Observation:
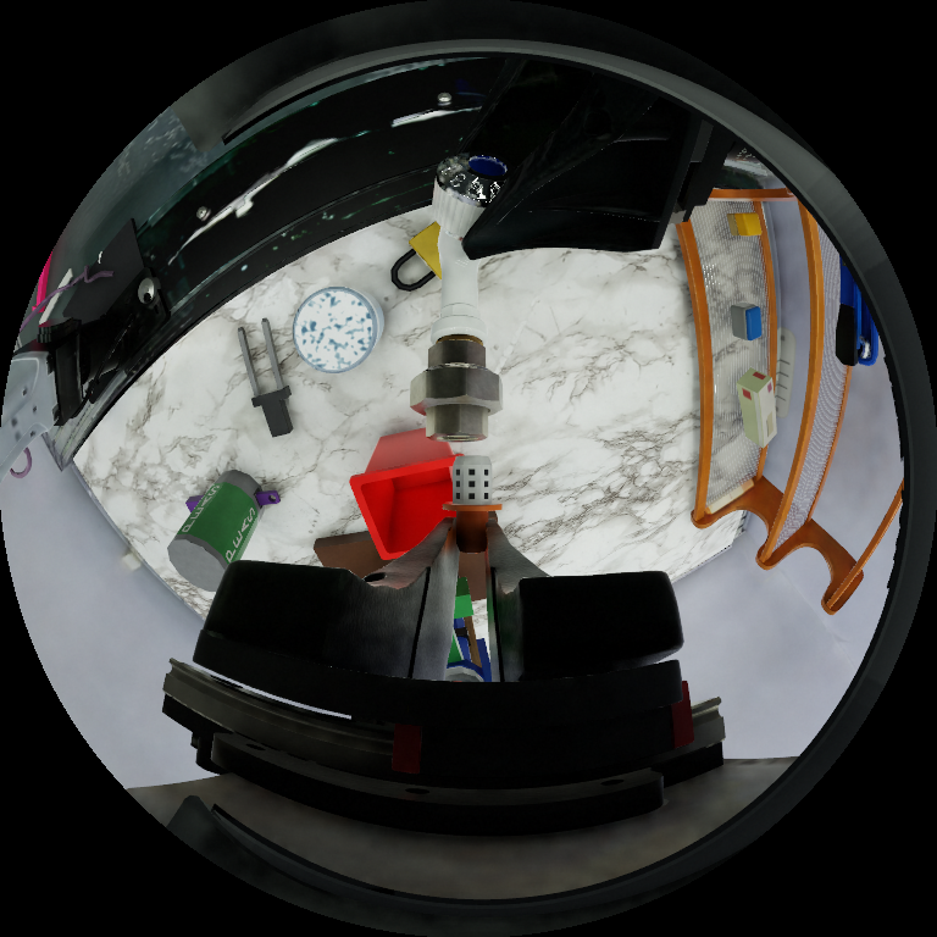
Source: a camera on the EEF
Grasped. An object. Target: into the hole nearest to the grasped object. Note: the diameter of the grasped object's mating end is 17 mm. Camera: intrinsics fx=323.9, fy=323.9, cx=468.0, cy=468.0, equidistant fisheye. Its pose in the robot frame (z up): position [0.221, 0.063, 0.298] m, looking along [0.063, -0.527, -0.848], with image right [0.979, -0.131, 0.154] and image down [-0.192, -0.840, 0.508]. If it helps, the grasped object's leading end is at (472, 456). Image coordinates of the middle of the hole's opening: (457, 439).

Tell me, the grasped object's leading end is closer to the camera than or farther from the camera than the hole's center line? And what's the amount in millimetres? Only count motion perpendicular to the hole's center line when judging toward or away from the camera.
Can't tell exactly from this view: somewhere between 10.0 mm closer and 8.0 mm farther. I'd look again from closer, or from another side.
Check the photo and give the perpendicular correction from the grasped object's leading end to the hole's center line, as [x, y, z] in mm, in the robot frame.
[-6.6, 1.0, -0.8]
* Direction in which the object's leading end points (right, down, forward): [0.00, -1.00, 0.03]
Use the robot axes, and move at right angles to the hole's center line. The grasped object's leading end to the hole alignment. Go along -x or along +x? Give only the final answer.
-x
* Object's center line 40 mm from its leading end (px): (472, 546)
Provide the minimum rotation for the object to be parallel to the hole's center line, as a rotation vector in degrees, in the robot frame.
[0, 0, 0]
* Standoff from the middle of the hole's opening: 7.9 mm
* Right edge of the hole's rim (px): (479, 438)
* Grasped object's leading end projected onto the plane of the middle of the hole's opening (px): (472, 438)
